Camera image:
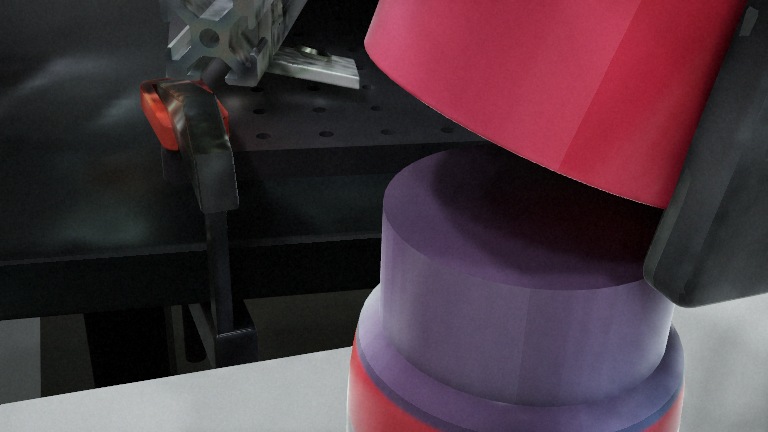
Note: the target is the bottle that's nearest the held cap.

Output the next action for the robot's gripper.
Tilt the held cap's tail end 18° left and 11° to the near side, pivoting on its leading end. Move the held cap 1 mm to the near side. Then slide it straight on.
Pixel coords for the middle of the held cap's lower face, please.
(545,116)
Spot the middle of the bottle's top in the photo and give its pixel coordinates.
(534,205)
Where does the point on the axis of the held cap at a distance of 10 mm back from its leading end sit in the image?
(578,46)
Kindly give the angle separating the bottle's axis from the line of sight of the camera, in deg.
62
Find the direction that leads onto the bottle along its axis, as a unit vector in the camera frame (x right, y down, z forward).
[-0.03, 0.87, 0.50]
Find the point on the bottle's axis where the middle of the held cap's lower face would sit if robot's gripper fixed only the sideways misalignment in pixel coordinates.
(545,120)
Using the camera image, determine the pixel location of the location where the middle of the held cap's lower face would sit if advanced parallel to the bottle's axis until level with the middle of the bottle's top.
(534,201)
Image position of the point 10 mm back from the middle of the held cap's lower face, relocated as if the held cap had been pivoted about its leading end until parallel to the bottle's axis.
(555,44)
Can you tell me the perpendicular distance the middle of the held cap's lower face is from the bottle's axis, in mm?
1
